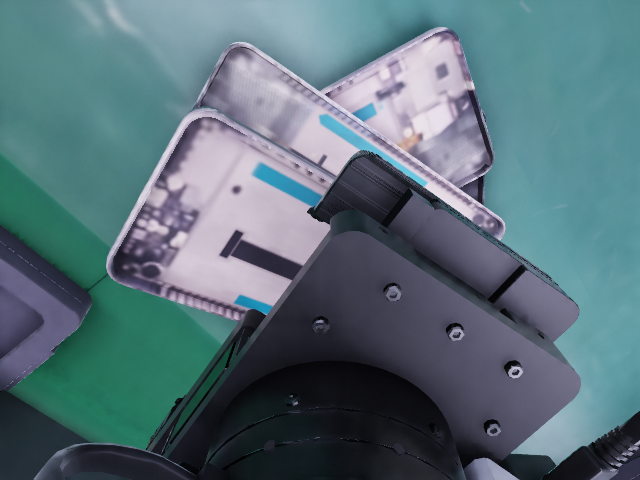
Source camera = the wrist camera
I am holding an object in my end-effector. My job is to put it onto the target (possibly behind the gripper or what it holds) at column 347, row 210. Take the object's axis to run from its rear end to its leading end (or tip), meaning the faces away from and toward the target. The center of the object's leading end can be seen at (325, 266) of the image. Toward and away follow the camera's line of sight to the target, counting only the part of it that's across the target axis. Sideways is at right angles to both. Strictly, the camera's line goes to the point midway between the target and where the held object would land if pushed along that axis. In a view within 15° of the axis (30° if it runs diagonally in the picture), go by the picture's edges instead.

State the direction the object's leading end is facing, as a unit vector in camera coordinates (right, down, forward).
[-0.26, -0.54, 0.80]

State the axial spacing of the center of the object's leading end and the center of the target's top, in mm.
21.7 mm

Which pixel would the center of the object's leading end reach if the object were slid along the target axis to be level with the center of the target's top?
(317, 246)

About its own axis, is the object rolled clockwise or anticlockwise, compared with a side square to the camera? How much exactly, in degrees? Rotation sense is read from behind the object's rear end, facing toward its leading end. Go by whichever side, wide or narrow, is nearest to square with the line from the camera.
anticlockwise, 34.1°

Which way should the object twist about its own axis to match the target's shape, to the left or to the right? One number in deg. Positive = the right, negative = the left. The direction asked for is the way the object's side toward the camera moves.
-0.3

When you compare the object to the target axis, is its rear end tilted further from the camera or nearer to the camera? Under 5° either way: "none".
further

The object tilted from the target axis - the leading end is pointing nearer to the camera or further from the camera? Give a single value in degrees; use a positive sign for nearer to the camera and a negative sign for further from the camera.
11.0

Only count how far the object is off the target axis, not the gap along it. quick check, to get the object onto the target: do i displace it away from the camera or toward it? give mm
toward the camera, 9.9 mm

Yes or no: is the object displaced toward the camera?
No

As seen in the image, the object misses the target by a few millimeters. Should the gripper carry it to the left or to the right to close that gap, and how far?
To the right, 21.5 mm

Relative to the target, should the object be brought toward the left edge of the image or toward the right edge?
It should be brought toward the right edge.

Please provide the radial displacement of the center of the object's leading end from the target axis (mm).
23.6 mm
